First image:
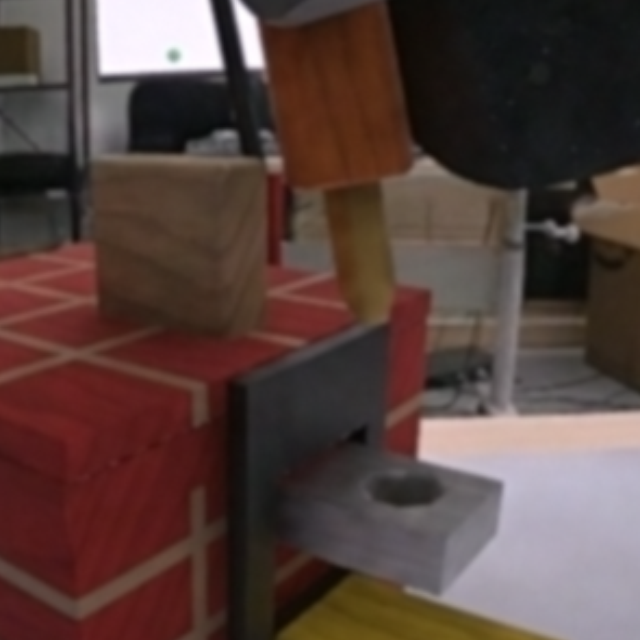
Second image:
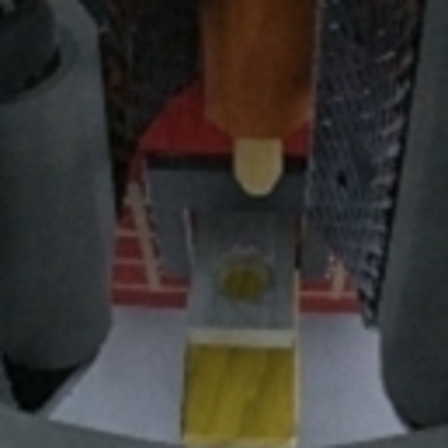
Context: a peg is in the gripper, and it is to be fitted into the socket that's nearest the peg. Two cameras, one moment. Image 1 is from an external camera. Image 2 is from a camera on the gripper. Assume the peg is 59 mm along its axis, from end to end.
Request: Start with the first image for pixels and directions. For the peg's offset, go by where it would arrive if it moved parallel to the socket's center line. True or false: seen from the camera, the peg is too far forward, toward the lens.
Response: False

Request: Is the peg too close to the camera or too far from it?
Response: Too far

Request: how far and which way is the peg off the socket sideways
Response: 4.5 mm left

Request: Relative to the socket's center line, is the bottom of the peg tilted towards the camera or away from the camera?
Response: Towards

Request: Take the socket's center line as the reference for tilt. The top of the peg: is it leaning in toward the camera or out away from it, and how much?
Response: Out away from the camera, 4.8 degrees

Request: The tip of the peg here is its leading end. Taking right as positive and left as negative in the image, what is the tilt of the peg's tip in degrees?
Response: 10.2°
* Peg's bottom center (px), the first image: (372, 322)
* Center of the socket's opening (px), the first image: (403, 487)
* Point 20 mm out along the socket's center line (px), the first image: (415, 309)
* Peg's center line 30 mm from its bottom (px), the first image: (326, 45)
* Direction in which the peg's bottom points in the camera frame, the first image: [0.17, 0.98, 0.14]
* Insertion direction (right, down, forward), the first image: [0.02, 0.97, 0.26]
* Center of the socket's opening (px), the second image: (242, 276)
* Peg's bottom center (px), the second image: (257, 187)
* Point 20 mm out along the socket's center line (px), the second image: (242, 214)
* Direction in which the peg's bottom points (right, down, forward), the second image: [-0.01, 0.78, 0.62]
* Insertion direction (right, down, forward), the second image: [-0.01, 0.64, 0.76]
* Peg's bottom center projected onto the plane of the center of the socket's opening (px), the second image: (256, 242)
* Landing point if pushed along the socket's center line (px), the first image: (364, 468)
